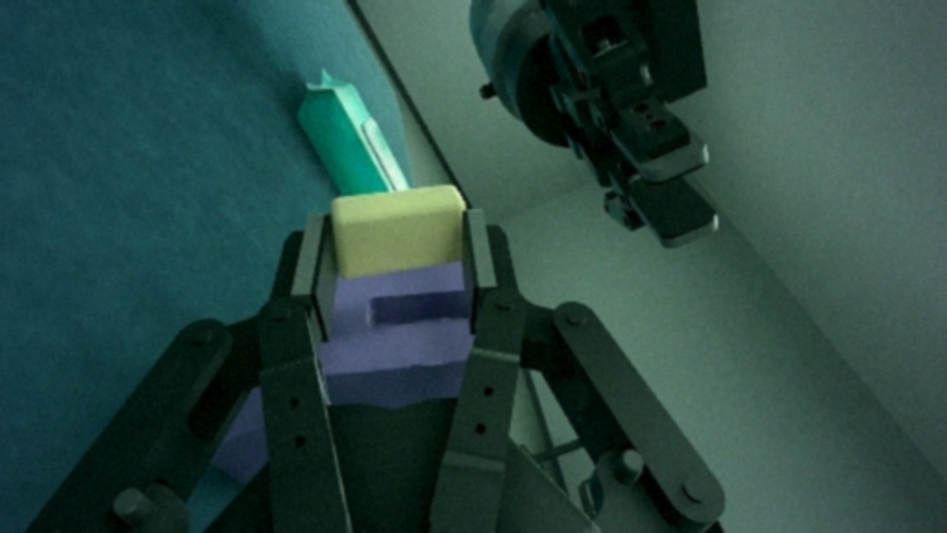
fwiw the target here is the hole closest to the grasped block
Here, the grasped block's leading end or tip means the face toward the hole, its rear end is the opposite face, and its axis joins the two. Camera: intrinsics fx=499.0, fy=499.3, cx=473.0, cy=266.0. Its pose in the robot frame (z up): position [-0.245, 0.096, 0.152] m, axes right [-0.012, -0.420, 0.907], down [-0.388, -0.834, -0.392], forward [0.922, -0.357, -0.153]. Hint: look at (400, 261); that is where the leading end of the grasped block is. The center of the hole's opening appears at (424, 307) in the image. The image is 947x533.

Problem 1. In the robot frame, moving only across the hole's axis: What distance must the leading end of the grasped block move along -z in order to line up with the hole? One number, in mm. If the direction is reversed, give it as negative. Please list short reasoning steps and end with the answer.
Move right ≈ 7.0 mm, along [0.14, -0.38, 0.91]
Move farther from the camera ≈ 6.3 mm, along [0.96, 0.28, -0.03]
z: 7.0 × 0.91 + 6.3 × -0.03 = 6.2 mm
So: -6.2
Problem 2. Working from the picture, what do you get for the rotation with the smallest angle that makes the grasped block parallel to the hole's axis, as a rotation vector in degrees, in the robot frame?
[-1, -1, 2]
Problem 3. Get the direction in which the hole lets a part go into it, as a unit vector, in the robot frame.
[0.25, -0.88, -0.41]
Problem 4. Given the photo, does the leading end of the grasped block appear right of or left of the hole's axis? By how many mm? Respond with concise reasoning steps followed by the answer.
Leading end at (400, 261), hole at (424, 307)
Gap along the axis ≈ 28.4 mm
Pushed straight in, it lands at (407, 320)
Its miss has a component of 18.1 px left
Scale that way ≈ 2.56 px/mm
Offset = 18.1 / 2.56 = 7.1 mm
So: left, 7.1 mm
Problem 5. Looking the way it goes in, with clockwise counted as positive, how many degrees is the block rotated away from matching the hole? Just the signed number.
-10
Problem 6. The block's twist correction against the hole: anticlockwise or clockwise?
The twist correction is clockwise.
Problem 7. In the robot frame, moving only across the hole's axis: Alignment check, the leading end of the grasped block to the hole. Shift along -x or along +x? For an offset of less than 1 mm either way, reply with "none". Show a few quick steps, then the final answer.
Move right ≈ 7.0 mm, along [0.14, -0.38, 0.91]
Move farther from the camera ≈ 6.3 mm, along [0.96, 0.28, -0.03]
x: 7.0 × 0.14 + 6.3 × 0.96 = 7.0 mm
So: +x
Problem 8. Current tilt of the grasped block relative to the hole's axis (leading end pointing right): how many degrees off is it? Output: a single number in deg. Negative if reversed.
-1
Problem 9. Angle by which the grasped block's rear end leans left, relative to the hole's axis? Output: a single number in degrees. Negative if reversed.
-1
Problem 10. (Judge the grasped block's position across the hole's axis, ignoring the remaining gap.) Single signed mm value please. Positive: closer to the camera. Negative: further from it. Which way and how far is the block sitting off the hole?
6.3
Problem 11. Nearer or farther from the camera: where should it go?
farther
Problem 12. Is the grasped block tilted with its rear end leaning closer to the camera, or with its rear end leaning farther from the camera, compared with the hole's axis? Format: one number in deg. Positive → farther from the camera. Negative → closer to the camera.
2
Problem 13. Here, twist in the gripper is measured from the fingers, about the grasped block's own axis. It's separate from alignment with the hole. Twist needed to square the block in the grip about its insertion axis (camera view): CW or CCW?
CW
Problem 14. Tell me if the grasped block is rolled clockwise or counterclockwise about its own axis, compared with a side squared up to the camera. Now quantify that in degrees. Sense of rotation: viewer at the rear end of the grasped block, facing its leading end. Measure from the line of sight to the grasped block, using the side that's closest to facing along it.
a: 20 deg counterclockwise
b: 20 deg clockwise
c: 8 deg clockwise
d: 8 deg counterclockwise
d
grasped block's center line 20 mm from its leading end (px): (396, 211)
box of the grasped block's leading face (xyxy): [338, 241, 463, 282]
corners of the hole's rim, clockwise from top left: (367, 297), (477, 289), (483, 317), (365, 327)
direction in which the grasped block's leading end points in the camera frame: [-0.02, 0.82, 0.57]
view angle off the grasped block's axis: 56 deg
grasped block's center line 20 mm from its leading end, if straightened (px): (395, 212)
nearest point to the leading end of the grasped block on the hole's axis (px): (419, 249)
